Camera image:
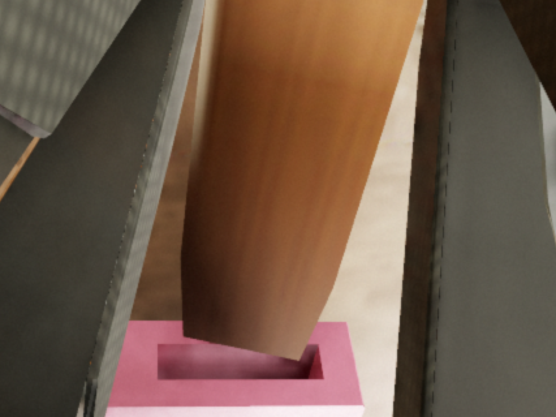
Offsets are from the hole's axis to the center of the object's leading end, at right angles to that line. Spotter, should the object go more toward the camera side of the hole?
No
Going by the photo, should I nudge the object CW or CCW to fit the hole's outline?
Nudge it 13° CCW.
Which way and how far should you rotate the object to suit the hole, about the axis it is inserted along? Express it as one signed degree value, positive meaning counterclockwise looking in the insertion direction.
+13°
